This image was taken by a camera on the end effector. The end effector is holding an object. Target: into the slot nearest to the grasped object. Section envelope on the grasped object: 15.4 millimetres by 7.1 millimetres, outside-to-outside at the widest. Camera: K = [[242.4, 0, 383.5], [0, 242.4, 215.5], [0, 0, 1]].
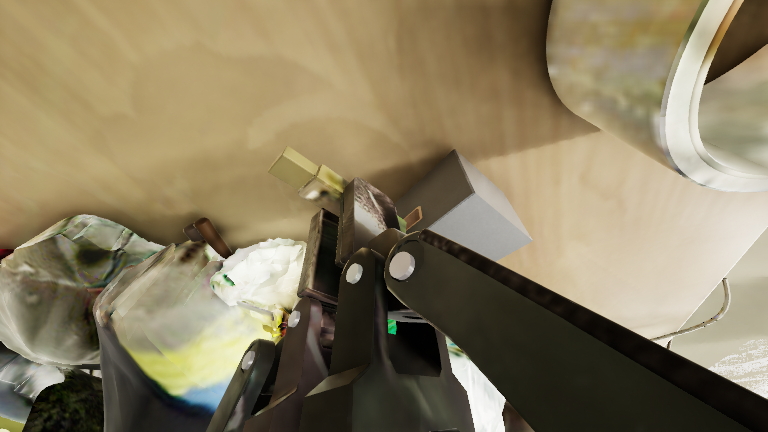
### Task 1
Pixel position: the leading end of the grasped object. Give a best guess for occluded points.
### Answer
[393, 233]
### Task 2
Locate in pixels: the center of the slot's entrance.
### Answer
[406, 223]
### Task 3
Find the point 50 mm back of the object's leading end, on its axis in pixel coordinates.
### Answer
[293, 169]
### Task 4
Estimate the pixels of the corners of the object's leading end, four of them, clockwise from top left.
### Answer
[382, 231], [406, 220], [406, 234], [381, 244]
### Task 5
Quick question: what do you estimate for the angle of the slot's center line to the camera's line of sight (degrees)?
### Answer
60°
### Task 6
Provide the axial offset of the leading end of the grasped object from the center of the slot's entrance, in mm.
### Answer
3 mm
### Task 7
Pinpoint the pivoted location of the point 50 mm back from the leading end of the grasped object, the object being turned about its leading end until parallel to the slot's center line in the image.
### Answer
[289, 171]
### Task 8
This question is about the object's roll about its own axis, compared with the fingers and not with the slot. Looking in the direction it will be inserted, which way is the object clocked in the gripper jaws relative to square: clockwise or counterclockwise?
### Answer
Clockwise
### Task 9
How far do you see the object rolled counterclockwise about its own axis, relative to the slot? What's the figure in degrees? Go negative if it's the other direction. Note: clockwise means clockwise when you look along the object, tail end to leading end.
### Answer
-13
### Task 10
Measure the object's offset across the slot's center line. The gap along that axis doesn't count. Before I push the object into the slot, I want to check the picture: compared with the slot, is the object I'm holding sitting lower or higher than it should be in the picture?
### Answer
lower
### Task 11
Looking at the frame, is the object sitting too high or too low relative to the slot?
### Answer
Too low
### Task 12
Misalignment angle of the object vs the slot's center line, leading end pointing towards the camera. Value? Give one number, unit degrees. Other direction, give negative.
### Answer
-7
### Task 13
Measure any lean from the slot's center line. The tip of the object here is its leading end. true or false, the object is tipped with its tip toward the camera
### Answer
false
